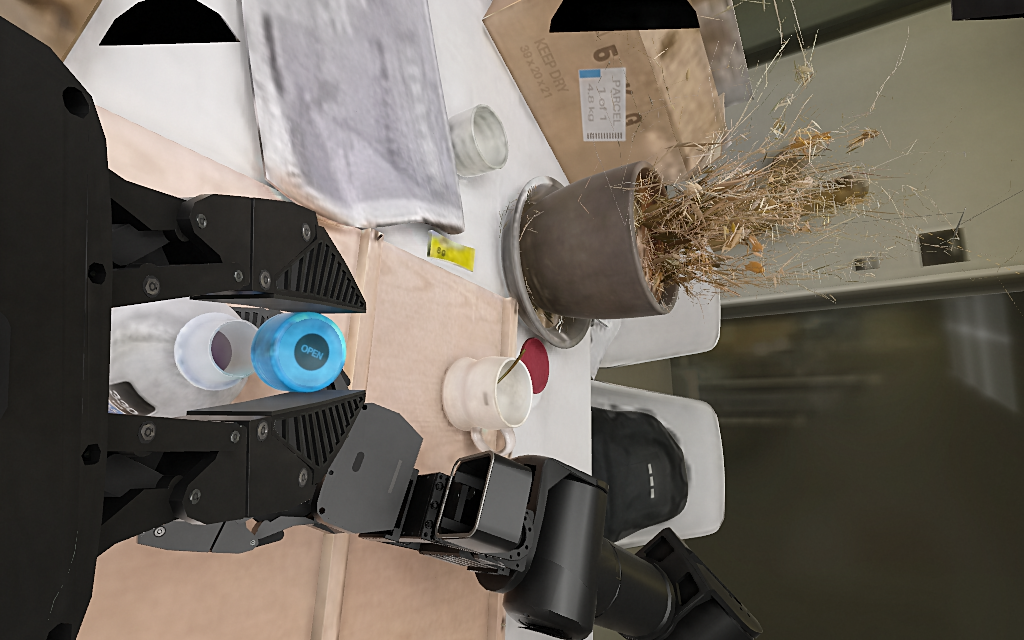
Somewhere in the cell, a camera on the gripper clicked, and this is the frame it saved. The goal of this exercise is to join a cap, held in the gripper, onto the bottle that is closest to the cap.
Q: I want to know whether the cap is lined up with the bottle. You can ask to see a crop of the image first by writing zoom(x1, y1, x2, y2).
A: zoom(140, 240, 350, 450)
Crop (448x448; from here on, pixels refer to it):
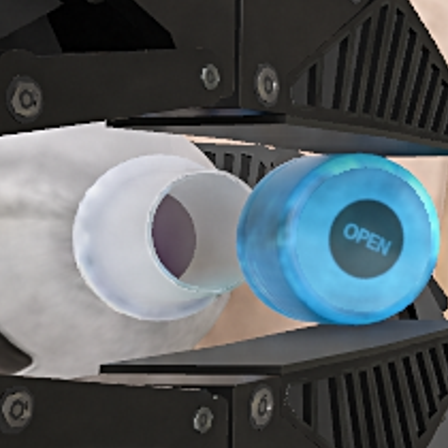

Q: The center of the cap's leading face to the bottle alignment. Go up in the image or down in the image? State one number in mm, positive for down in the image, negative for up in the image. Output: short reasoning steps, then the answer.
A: Leading end at (320, 238), bottle at (208, 231)
Gap along the axis ≈ 26.6 mm
Pushed straight on, it lands at (237, 247)
Its miss has a component of 18.6 px down in the image
Scale that way ≈ 5.1 px/mm
Offset = 18.6 / 5.1 = 3.6 mm
Final answer: -3.6

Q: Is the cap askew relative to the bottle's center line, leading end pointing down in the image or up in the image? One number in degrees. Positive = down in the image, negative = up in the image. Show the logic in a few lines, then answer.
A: Leading end at (320, 238)
10 mm back along its center line: (347, 238)
If it were straight, that would be at (354, 234)
The difference has a component of 3.0 px down in the image
At about 5.55 px/mm, that's 3.0 / 5.55 = 0.5 mm
Its back end leans asin(0.5 / 10) = 3° that way, so its leading end points up in the image
Final answer: -3

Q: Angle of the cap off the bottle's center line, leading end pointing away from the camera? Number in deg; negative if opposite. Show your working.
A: If it were straight, the cap would be seen about 35° from end-on
It's seen about 26° from end-on
Its back end leans 35 - 26 = 9° toward the camera, so its leading end points away from the camera
Final answer: 9

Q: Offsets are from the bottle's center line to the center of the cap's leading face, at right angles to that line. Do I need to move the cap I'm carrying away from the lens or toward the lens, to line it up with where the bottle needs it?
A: I need to move it toward the lens.

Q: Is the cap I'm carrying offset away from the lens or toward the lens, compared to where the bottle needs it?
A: It's offset away from the lens.

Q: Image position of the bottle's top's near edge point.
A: (141, 238)

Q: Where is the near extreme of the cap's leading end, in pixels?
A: (234, 248)

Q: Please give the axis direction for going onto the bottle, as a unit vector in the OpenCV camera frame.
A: [-0.84, 0.10, 0.53]

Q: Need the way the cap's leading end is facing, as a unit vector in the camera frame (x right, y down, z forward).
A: [-0.76, 0.03, 0.65]

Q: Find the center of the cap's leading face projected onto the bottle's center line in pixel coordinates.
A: (290, 221)

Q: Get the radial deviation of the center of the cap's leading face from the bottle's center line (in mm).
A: 6.7 mm
